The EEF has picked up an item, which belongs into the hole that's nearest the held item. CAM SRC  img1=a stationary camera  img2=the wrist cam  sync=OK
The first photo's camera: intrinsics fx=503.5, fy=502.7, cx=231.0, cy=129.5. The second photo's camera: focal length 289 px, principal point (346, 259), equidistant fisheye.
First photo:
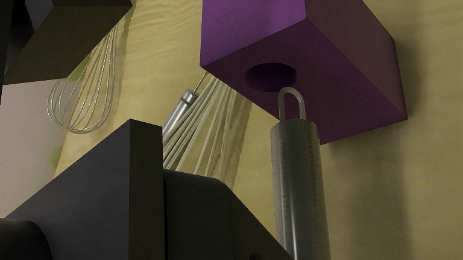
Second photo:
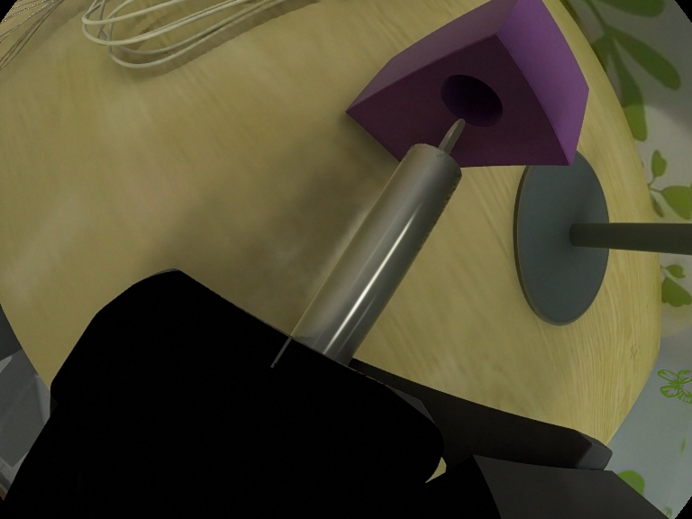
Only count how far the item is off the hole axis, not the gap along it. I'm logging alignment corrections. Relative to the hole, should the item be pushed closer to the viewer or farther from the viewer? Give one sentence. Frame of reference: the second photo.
It should be pushed closer to the viewer.
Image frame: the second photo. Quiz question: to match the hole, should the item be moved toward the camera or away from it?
Toward it
